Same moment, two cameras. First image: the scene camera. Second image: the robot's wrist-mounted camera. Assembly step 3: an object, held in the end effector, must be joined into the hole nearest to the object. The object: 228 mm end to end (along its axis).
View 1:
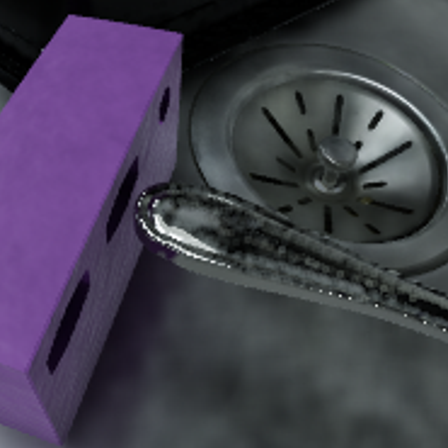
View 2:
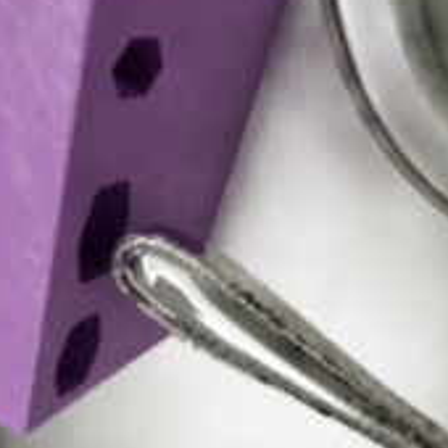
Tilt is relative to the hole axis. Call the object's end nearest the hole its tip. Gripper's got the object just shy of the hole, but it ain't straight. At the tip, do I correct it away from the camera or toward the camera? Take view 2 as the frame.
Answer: Away
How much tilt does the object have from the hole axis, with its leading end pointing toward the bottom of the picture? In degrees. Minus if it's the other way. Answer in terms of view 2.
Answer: -2
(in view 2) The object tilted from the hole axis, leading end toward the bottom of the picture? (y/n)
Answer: no
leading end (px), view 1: (136, 206)
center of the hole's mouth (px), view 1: (123, 198)
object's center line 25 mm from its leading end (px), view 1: (239, 240)
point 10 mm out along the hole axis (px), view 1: (164, 209)
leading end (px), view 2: (121, 245)
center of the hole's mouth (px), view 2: (104, 233)
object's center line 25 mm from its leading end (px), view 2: (233, 318)
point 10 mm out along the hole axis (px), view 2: (150, 261)
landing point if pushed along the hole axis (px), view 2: (106, 235)
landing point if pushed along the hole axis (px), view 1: (122, 202)
